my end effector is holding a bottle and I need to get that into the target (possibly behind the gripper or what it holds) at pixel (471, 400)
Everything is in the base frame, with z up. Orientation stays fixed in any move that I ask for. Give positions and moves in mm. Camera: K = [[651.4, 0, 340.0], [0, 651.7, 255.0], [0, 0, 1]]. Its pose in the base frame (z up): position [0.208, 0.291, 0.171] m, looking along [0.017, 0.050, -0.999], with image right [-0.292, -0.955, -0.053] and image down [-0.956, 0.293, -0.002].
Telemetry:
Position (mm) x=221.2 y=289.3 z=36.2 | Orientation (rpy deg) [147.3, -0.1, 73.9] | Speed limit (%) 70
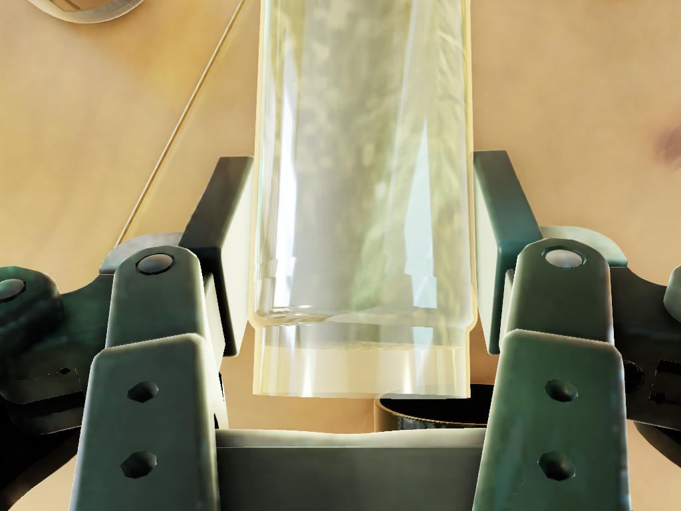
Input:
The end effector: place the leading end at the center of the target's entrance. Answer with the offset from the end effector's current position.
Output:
x=-13.8 y=-21.2 z=-28.1
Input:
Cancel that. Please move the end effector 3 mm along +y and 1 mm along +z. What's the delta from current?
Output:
x=0.0 y=3.0 z=1.0
